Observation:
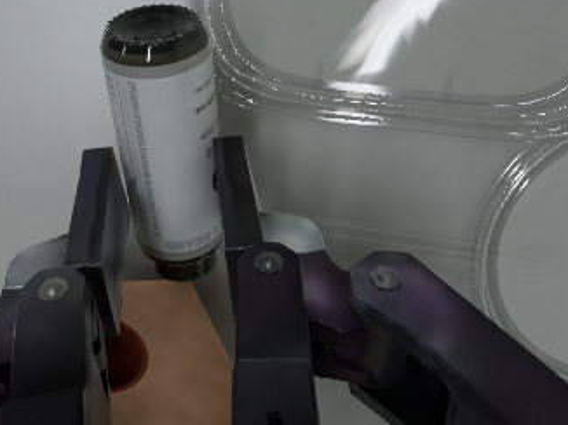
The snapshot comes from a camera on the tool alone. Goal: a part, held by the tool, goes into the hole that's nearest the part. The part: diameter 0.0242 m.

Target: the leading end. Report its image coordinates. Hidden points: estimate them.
[185, 255]
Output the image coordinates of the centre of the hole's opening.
[101, 351]
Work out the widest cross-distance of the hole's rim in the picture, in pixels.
87 px
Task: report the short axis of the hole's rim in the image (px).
68 px
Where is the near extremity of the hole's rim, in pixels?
[86, 385]
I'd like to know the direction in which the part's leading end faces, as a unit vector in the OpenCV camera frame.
[0.06, 0.85, 0.53]
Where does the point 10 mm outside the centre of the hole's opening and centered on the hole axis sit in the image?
[110, 326]
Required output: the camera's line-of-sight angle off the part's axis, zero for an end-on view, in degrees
45°
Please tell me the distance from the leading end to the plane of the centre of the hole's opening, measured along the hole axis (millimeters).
38.1 mm
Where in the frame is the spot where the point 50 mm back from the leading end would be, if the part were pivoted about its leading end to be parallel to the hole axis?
[249, 97]
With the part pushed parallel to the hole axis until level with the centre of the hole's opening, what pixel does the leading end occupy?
[145, 356]
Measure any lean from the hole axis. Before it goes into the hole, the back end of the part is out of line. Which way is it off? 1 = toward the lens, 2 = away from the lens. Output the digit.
1
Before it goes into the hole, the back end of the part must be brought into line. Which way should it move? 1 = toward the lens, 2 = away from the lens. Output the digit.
2
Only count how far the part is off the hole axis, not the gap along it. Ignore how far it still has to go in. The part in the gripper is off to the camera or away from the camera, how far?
Away from the camera, 4.1 mm.
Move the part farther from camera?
No
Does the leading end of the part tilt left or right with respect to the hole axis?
right
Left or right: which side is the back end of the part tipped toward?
Left
